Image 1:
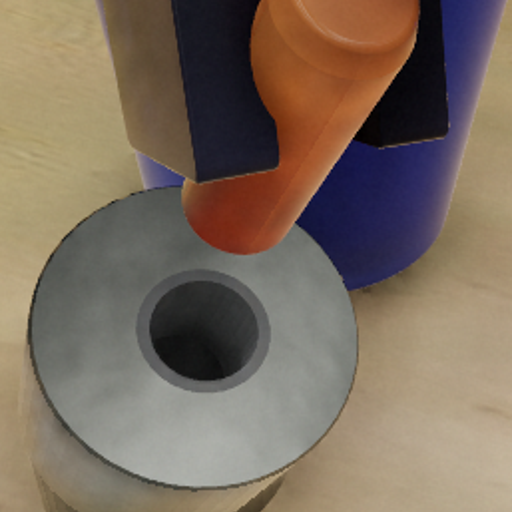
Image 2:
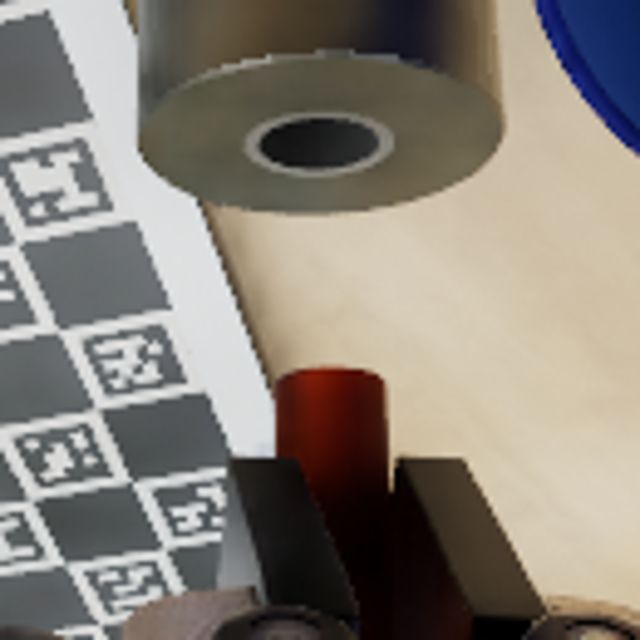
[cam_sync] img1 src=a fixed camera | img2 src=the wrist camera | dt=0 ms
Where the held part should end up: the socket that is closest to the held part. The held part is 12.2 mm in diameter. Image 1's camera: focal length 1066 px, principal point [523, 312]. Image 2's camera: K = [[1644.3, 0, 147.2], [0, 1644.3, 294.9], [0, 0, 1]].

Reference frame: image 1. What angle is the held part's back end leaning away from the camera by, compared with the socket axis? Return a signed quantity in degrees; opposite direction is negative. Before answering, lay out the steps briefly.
Leading end at [237, 205]
30 mm back along its center line: [311, 69]
If it were straight, that would be at [309, 64]
The difference has a component of 3.3 px nearer to the camera
At about 9.5 px/mm, that's 3.3 / 9.5 = 0.3 mm
Its back end leans asin(0.3 / 30) = 1° that way, so its leading end points further from the camera
Answer: -1
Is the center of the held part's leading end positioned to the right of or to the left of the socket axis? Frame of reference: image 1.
left
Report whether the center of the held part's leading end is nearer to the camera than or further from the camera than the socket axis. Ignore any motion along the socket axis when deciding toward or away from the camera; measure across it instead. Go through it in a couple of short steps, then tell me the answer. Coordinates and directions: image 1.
Image 1: leading end at [237, 205], socket at [205, 330]
Image 2: leading end at [329, 380], socket at [318, 144]
Let g be the gap along the axis, d the offset away from image 1's camera, and s the offset to the right in image 1
s ≈ -3.6 mm
In image 1 it looks 13.7 mm out along the axis: 0.35 g + 0.93 d + 0.03 s = 13.7
In image 2 it looks 25.3 mm out along the axis: 0.9 g - 0.25 d + 0.35 s = 25.3
Solving: g = 30.5 mm, d = 3.4 mm
Answer: further
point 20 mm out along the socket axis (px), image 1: [235, 277]
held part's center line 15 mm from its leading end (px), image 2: [332, 518]
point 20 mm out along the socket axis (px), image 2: [322, 305]
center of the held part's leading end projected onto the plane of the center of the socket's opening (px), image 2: [322, 126]
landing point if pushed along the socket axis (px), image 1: [191, 297]
